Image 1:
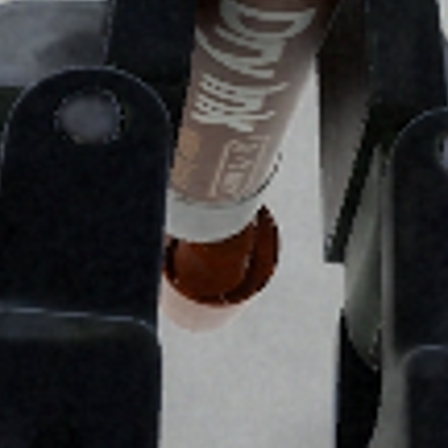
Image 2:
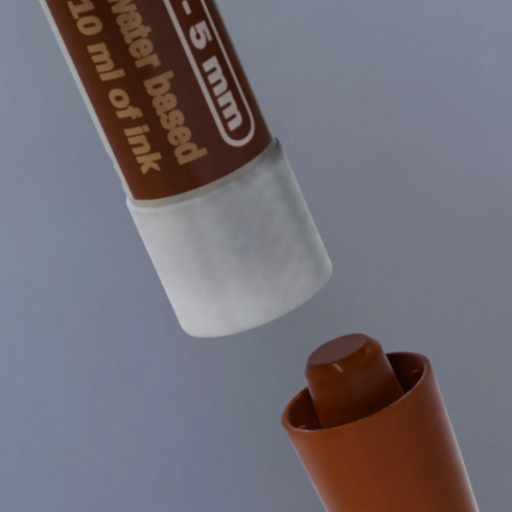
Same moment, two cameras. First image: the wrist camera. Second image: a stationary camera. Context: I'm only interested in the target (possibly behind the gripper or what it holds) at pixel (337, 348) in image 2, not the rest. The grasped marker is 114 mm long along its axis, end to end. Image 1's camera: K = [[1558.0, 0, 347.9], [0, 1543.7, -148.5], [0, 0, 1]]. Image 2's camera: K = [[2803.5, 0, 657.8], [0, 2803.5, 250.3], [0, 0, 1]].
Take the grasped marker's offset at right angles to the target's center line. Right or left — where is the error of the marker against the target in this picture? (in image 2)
Left

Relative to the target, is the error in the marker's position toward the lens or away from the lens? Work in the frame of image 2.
Away from the lens
